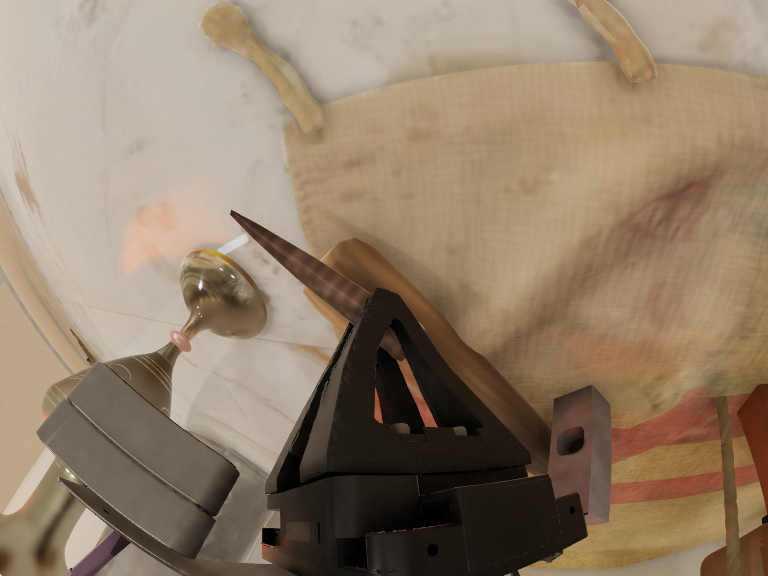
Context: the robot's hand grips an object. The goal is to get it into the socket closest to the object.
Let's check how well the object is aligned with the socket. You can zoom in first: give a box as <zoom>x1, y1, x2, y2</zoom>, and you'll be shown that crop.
<zoom>260, 136, 700, 576</zoom>
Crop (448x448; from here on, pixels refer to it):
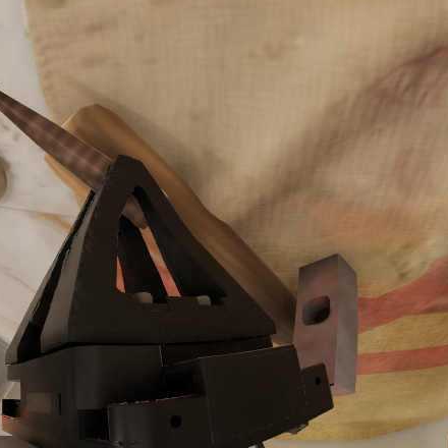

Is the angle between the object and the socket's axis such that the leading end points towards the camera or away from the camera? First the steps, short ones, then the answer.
If it were straight, the object would be seen about 70° from end-on
It's seen about 79° from end-on
Its rear end leans 79 - 70 = 9° away from the camera, so its leading end points towards the camera
Answer: Towards

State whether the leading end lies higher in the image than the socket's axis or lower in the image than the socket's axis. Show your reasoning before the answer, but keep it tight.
Leading end at (155,212), socket at (315,310)
Gap along the axis ≈ 118.8 mm
Pushed straight in, it lands at (304,325)
Its miss has a component of 18.6 px down in the image
Scale that way ≈ 1.74 px/mm
Offset = 18.6 / 1.74 = 10.7 mm
Answer: Lower

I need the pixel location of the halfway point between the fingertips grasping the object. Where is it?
(116,178)

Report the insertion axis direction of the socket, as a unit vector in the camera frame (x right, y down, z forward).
[0.76, 0.62, 0.19]

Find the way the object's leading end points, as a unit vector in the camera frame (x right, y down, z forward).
[0.81, 0.58, 0.02]

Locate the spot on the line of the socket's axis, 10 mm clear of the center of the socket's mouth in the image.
(307,304)

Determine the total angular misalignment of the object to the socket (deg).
10
